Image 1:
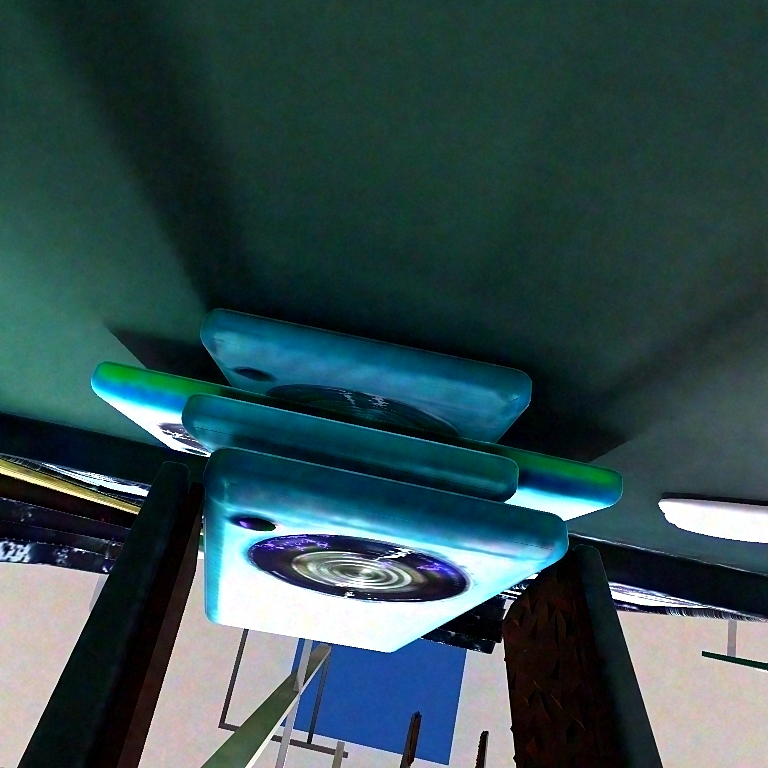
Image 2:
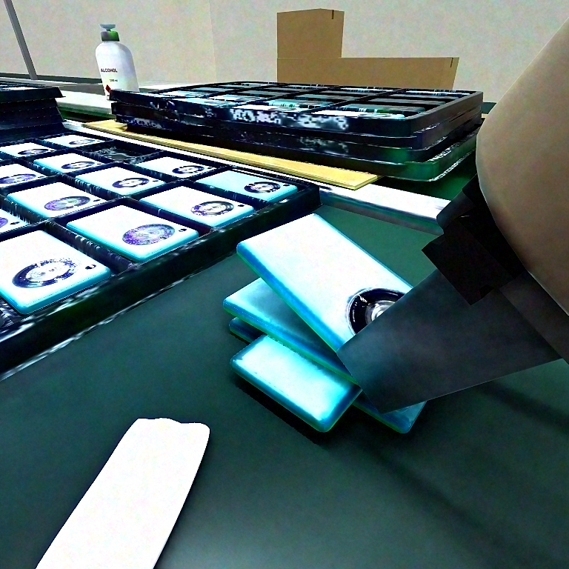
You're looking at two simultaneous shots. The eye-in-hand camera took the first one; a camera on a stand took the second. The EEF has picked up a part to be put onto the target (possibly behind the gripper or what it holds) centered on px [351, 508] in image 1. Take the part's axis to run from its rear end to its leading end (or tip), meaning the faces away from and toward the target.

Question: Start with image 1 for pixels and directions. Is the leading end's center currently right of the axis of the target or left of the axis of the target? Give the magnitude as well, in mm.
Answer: 0.1 mm right

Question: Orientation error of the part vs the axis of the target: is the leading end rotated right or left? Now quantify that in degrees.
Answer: 4° left

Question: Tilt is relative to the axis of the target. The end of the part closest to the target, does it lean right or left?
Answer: It leans left.

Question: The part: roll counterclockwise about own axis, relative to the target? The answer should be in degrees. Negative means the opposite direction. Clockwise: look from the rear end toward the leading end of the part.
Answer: -10

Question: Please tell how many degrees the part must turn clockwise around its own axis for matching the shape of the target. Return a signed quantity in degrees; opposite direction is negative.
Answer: -10

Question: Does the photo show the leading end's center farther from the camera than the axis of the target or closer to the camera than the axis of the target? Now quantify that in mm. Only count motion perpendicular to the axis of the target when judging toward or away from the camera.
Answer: 7.6 mm closer

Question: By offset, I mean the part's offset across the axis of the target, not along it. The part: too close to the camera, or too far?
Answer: Too close

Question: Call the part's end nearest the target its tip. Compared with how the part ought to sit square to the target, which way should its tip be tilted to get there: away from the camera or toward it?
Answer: Toward it
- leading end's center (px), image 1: [338, 568]
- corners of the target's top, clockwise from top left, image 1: [177, 433], [511, 505], [440, 546], [272, 509]
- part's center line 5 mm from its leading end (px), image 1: [334, 591]
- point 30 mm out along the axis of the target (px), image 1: [320, 643]
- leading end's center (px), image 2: [345, 295]
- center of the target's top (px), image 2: [330, 312]
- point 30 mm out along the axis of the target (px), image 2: [335, 260]
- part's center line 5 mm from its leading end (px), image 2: [348, 288]
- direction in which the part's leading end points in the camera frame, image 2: [-0.13, 0.69, 0.71]
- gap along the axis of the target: 13.9 mm
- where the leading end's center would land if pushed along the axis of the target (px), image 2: [343, 318]
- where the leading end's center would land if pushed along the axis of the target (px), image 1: [352, 504]
